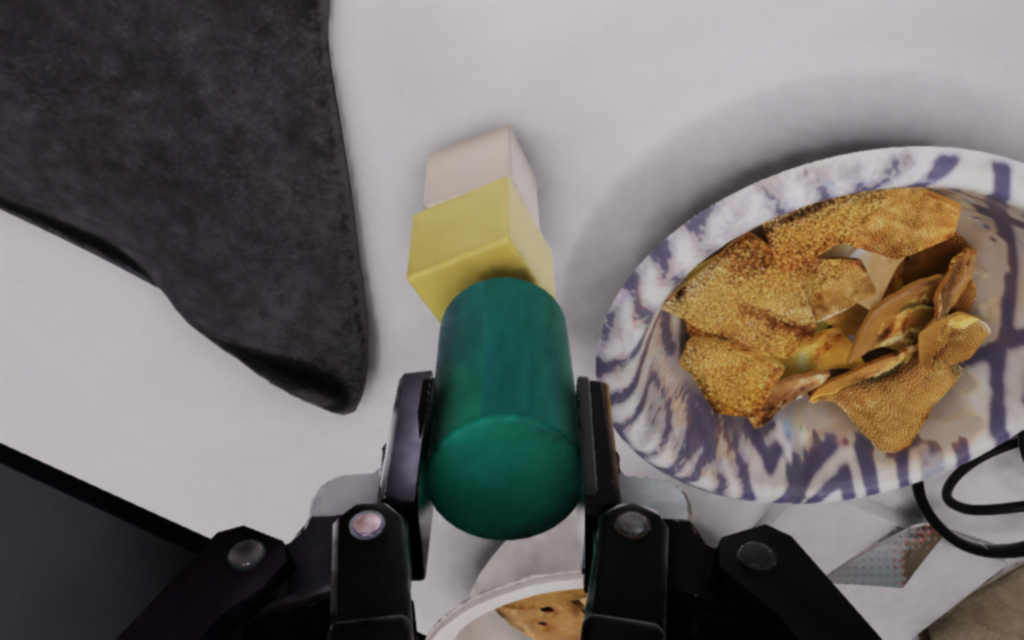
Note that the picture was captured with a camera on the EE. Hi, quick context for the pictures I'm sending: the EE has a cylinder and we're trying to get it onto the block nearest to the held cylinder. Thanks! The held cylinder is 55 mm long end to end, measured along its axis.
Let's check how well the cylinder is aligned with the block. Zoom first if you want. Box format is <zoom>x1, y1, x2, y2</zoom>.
<zoom>250, 130, 740, 620</zoom>
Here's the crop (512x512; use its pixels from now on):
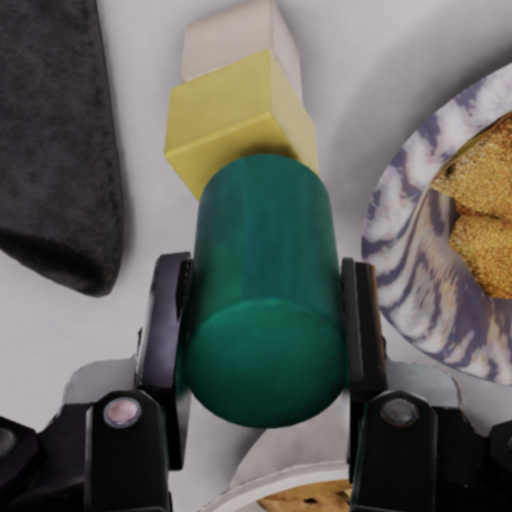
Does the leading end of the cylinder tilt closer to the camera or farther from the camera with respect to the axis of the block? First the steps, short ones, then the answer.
If it were straight, the cylinder would be seen about 44° from end-on
It's seen about 30° from end-on
Its back end leans 44 - 30 = 14° closer to the camera, so its leading end points farther from the camera
Answer: Farther
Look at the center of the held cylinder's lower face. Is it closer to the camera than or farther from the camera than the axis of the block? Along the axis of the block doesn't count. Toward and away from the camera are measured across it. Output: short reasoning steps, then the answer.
Leading end at (264, 211), block at (243, 176)
Gap along the axis ≈ 17.1 mm
Pushed straight on, it lands at (266, 162)
Its miss has a component of 14.0 px closer to the camera
Scale that way ≈ 3.05 px/mm
Offset = 14.0 / 3.05 = 4.6 mm
Answer: Closer
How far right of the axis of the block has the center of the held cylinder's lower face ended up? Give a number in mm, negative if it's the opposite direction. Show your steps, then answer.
Leading end at (264, 211), block at (243, 176)
Gap along the axis ≈ 17.1 mm
Pushed straight on, it lands at (266, 162)
Its miss has a component of 22.1 px right
Scale that way ≈ 4.07 px/mm
Offset = 22.1 / 4.07 = 5.4 mm
Answer: 5.4
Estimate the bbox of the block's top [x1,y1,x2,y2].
[161, 113, 322, 232]
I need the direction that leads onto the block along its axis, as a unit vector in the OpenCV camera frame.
[0.01, -0.68, 0.73]
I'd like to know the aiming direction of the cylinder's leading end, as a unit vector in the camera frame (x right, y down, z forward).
[0.00, -0.49, 0.87]
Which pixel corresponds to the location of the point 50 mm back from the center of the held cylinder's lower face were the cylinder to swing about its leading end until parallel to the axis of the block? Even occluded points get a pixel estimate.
(260, 390)
